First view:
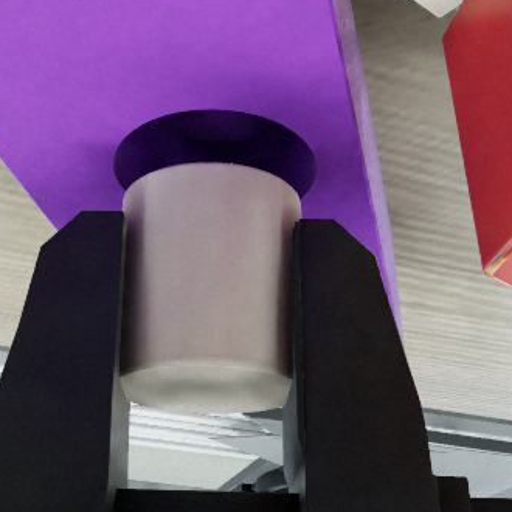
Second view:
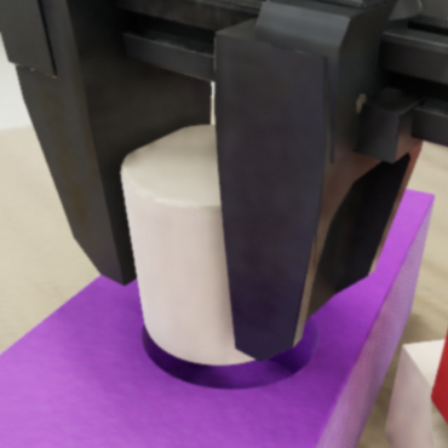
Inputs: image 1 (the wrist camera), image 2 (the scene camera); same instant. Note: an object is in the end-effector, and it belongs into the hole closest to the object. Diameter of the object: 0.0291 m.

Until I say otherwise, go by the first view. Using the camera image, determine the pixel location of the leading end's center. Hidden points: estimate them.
(211, 202)

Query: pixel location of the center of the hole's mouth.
(214, 171)

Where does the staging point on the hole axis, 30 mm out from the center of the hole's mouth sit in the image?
(209, 343)

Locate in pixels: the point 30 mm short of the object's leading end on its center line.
(207, 387)

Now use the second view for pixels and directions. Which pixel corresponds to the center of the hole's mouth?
(231, 331)

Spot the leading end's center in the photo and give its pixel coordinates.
(224, 313)

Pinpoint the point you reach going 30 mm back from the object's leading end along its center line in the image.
(215, 163)

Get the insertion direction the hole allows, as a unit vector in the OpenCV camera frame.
[-0.06, 0.83, 0.56]

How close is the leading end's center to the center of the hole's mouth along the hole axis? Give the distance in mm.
5 mm

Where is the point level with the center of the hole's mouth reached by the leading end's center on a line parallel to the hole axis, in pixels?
(223, 334)

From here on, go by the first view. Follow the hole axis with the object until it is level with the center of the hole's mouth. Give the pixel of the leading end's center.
(212, 177)

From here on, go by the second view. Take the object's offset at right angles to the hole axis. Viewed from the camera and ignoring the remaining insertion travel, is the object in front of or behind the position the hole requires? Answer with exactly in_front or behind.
in_front

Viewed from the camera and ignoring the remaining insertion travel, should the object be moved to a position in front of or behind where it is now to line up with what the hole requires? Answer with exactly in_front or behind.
behind

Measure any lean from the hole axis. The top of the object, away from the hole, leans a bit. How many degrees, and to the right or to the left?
3.0° to the left

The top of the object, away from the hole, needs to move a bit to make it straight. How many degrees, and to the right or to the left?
3.0° to the right

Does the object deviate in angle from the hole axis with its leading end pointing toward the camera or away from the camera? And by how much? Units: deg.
Away, 4.5°

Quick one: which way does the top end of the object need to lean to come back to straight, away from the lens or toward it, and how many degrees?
Away from the lens, 4.5°

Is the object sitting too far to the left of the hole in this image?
Yes
